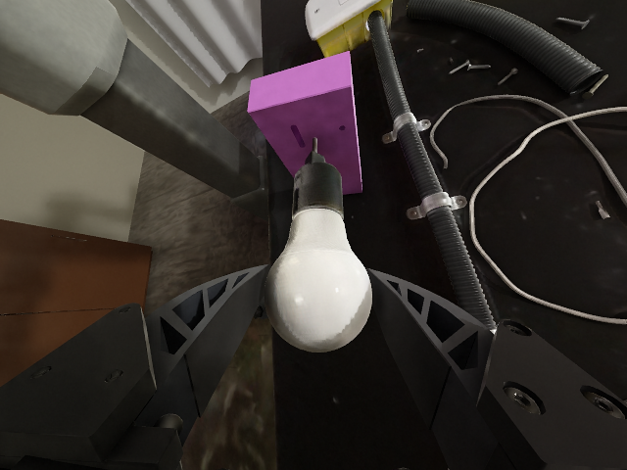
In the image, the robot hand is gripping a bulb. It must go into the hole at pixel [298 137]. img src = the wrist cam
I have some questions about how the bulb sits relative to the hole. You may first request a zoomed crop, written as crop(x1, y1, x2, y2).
crop(240, 120, 400, 280)
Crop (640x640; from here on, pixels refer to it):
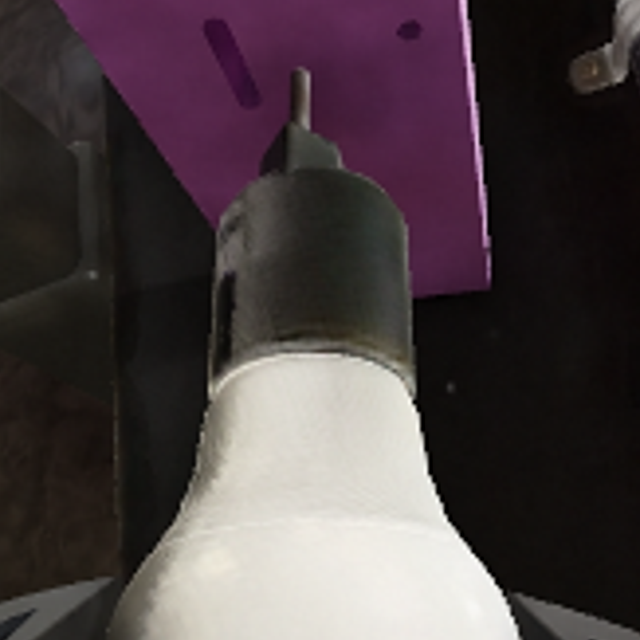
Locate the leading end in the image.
[312, 114]
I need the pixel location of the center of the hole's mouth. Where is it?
[233, 66]
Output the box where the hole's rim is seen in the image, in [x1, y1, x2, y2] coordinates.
[203, 17, 261, 108]
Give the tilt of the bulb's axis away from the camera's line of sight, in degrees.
43°
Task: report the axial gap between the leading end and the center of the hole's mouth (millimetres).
6 mm
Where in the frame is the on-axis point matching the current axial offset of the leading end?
[232, 93]
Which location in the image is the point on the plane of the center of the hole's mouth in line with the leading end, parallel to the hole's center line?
[312, 87]
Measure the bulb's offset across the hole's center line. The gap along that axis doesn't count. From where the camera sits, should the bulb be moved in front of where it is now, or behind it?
in front
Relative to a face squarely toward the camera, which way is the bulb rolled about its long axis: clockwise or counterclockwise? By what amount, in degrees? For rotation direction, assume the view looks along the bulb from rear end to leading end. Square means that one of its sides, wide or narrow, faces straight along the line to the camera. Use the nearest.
counterclockwise, 14°
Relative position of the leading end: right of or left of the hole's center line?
right
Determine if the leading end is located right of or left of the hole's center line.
right
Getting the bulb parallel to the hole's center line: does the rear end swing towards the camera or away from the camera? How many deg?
away, 8°
